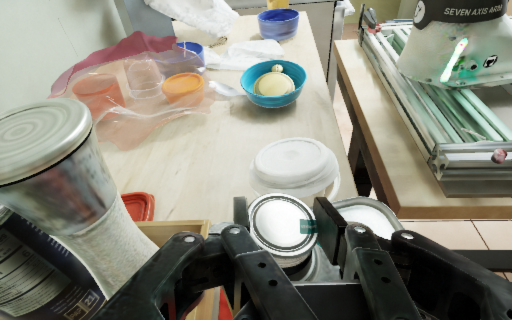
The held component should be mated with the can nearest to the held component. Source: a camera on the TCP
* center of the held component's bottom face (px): (277, 233)
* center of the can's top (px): (281, 245)
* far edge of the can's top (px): (279, 219)
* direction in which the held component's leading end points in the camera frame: [-0.14, 0.71, 0.69]
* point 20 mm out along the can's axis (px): (280, 227)
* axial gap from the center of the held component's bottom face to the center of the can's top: 9.5 mm
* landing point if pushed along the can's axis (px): (278, 242)
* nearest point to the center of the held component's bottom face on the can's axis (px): (280, 237)
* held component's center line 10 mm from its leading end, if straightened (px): (277, 224)
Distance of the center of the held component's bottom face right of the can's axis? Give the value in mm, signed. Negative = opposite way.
-1.7
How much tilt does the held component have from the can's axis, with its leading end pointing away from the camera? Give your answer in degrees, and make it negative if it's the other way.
1
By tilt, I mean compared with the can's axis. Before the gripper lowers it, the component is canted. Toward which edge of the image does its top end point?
Right
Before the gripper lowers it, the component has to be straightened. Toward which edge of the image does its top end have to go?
Left
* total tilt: 12°
